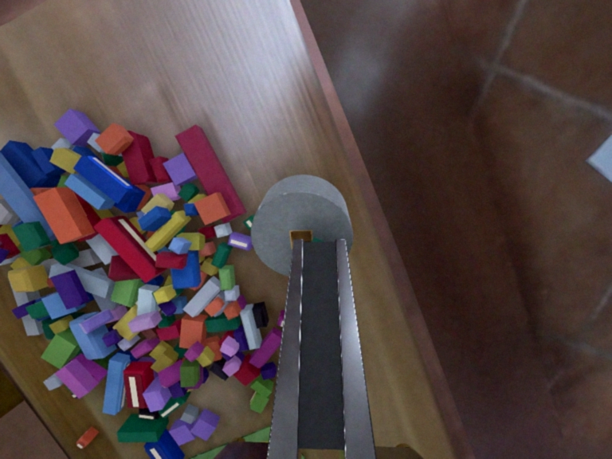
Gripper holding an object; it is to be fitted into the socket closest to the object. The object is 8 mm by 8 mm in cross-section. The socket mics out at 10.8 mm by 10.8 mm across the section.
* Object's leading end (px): (317, 245)
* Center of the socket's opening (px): (301, 239)
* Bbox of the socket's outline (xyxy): [290, 230, 312, 248]
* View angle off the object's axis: 34°
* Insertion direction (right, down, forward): [0.04, -0.50, 0.87]
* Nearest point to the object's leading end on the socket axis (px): (301, 242)
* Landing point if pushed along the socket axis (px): (317, 243)
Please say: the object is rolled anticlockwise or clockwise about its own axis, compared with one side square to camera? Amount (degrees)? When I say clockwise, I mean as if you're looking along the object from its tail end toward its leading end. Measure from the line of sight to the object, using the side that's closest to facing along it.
Clockwise, 26°
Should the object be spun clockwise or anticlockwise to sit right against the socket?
anticlockwise
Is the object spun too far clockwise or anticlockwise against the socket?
clockwise
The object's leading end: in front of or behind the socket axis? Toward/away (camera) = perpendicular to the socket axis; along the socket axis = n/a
Behind
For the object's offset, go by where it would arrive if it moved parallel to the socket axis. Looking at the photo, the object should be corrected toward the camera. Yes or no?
Yes
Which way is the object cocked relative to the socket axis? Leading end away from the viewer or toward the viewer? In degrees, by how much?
Unclear from this view: probably between 4° toward and 25° away. I'd look again from closer, or from another side.
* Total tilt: 1°
